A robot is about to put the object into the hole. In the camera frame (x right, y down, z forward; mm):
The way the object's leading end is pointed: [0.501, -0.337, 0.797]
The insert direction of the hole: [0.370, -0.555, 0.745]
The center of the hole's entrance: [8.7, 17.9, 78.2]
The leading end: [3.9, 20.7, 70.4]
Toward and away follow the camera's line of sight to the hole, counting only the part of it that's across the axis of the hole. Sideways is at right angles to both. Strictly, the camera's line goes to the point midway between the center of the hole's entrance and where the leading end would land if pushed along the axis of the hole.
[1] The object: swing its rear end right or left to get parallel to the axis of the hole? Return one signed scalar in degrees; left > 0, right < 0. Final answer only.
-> -11
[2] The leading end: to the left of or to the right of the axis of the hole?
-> left
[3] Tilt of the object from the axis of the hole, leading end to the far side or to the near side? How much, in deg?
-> far side, 10°
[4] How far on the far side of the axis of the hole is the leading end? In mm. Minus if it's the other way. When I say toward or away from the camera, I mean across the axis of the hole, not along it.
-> -2.1
